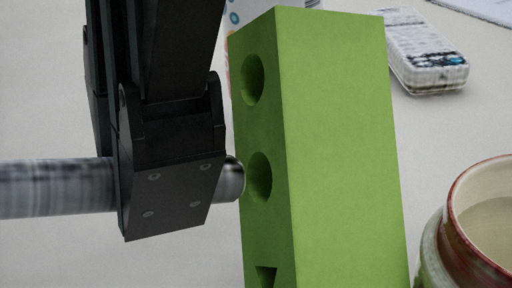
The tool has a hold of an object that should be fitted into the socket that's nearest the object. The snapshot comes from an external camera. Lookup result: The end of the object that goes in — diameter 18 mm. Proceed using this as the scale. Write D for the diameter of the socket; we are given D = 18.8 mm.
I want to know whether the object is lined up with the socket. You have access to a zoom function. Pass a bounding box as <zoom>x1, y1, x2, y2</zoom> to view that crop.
<zoom>50, 58, 280, 288</zoom>
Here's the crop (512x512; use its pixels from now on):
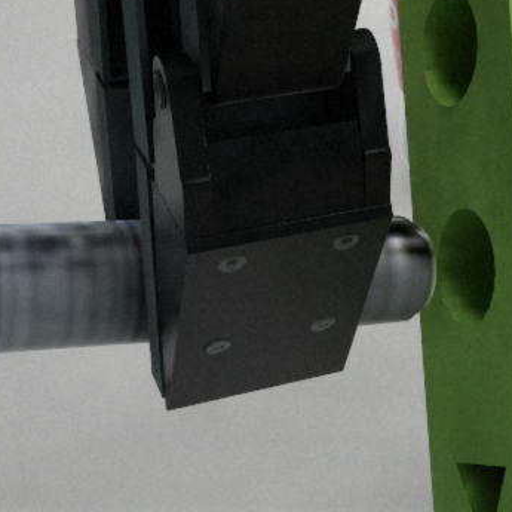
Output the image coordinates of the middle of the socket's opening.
(465, 267)
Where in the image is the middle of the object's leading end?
(417, 267)
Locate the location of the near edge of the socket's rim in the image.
(495, 266)
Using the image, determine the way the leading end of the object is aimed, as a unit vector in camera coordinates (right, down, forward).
[0.87, -0.02, 0.49]
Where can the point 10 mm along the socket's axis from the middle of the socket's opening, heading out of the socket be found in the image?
(409, 270)
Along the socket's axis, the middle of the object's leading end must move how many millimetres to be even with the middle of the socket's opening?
7.1 mm
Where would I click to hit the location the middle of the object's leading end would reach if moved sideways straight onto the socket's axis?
(426, 269)
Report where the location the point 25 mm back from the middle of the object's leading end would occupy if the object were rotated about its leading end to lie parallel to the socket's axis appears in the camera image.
(268, 274)
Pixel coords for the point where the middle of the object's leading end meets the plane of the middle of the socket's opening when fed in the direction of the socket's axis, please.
(456, 265)
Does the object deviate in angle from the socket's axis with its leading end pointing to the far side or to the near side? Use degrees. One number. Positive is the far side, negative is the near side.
0.5
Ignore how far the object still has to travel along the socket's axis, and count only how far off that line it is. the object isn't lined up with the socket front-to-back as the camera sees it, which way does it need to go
forward, toward the camera
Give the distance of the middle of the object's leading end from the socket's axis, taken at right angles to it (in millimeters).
3.1
